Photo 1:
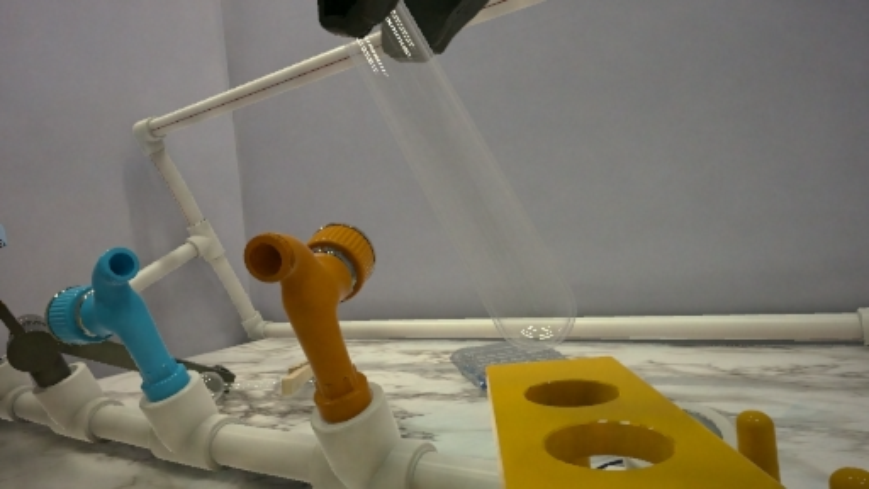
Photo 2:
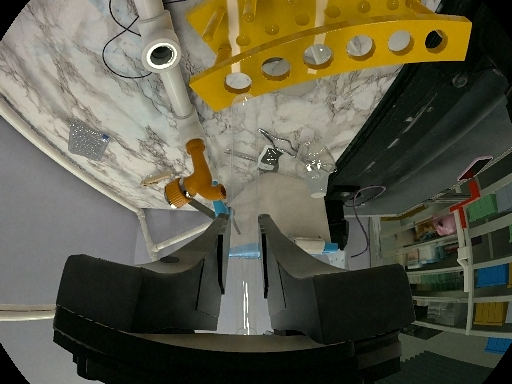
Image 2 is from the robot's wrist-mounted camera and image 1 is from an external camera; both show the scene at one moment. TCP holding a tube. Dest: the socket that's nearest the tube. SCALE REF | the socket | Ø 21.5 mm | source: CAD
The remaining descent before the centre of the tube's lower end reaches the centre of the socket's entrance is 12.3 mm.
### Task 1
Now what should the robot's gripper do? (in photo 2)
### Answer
Tilt the tube's rear end 3° left and 25° towards the camera, pivoting on its leading end. Move the tube 6.3 mm left. Then slide it straight in.
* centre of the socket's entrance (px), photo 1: x=570, y=392
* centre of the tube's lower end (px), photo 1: x=554, y=346
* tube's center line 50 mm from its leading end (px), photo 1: x=453, y=166
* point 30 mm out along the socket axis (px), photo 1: x=559, y=267
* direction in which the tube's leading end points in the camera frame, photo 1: [0.46, 0.86, -0.21]
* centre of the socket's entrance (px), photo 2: x=237, y=83
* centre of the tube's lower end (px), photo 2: x=245, y=94
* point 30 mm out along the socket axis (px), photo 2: x=234, y=110
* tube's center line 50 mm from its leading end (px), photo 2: x=244, y=161
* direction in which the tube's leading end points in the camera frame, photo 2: [0.00, -1.00, -0.07]
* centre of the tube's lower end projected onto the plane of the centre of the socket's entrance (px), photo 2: x=245, y=84
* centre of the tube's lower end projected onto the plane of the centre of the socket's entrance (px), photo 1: x=559, y=399
